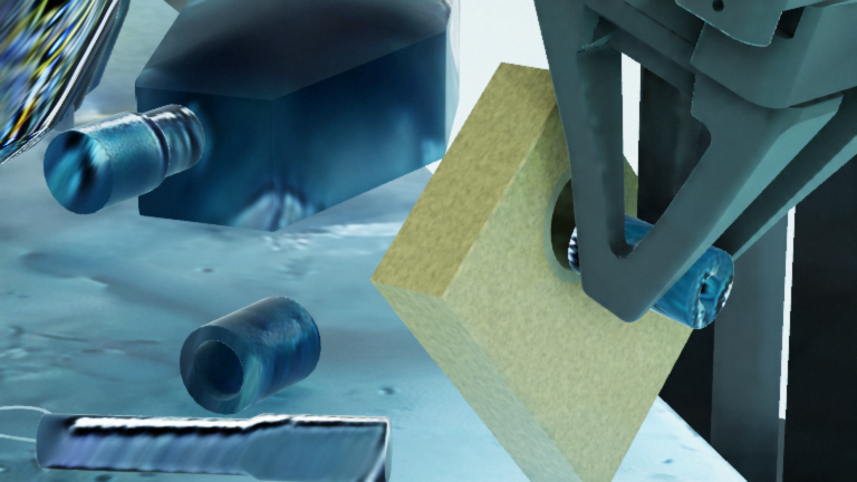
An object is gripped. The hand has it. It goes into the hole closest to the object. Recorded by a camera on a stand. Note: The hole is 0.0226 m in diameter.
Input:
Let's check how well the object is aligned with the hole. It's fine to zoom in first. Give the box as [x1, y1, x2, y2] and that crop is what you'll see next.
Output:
[500, 110, 750, 360]
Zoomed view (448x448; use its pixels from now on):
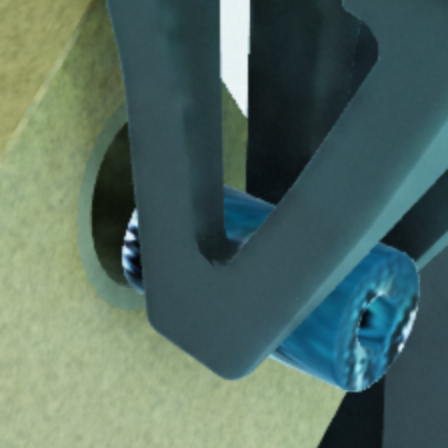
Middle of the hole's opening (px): [146, 197]
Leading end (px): [162, 230]
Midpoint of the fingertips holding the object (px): [243, 334]
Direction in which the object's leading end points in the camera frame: [-0.74, -0.34, 0.58]
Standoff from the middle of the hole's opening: 1.4 mm
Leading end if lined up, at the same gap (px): [156, 199]
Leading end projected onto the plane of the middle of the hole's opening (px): [153, 228]
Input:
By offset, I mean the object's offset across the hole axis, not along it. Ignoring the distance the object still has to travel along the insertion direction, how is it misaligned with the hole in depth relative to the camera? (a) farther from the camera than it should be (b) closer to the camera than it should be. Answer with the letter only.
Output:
a
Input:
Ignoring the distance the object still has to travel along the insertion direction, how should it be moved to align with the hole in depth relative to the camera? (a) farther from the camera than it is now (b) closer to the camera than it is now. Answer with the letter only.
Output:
b
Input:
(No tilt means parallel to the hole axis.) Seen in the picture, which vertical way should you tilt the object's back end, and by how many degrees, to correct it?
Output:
Up, 10°
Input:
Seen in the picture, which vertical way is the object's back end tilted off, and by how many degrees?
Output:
Down, 10°
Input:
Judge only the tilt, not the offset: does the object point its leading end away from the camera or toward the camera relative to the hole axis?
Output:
Toward
